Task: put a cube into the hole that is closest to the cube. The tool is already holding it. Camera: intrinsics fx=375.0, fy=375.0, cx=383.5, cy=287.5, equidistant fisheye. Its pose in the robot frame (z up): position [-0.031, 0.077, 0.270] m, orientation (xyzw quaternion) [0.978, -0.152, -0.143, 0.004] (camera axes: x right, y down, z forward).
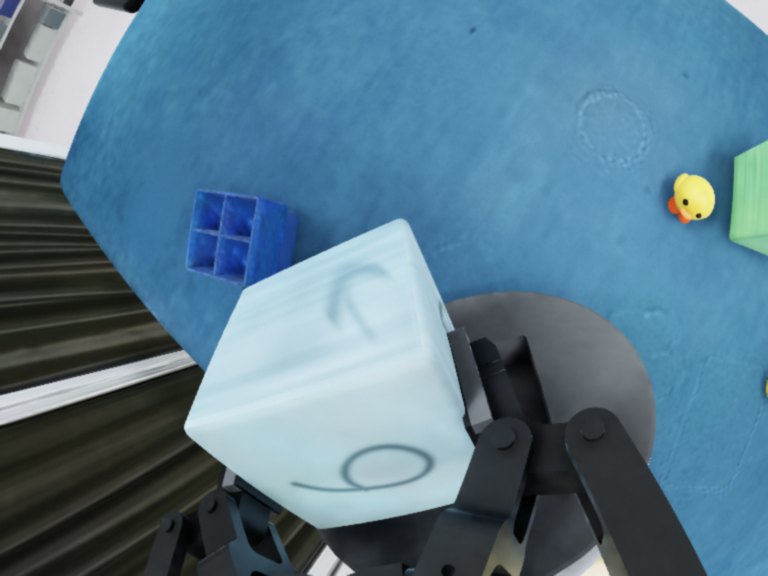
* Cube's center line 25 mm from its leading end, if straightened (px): (371, 401)
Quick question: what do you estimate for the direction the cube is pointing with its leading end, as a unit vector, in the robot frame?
[0.00, -0.83, -0.55]
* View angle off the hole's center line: 38°
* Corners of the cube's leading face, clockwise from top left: (328, 396), (462, 351), (501, 490), (319, 530)
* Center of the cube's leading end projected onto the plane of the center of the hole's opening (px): (411, 455)
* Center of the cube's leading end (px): (398, 437)
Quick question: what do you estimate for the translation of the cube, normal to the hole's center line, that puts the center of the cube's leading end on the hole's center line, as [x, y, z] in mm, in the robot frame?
[24.0, 10.1, -15.7]
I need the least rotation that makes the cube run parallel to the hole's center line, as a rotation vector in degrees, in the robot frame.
[-1, 0, 0]
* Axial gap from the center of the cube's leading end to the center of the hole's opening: 0.0158 m
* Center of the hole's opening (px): (463, 410)
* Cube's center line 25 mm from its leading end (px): (372, 402)
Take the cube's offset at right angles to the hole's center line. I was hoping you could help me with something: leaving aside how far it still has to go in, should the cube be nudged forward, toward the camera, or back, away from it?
back
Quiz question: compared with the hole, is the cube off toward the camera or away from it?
Toward it
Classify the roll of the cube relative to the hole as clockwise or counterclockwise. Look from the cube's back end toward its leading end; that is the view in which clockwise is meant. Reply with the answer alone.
Counterclockwise
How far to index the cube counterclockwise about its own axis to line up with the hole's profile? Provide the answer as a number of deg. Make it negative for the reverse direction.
-7
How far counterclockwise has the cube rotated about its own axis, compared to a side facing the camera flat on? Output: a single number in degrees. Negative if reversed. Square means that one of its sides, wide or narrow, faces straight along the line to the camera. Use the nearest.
-25
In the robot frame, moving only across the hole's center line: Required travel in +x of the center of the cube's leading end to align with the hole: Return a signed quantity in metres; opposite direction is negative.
+0.0240
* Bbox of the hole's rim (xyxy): [382, 333, 561, 496]
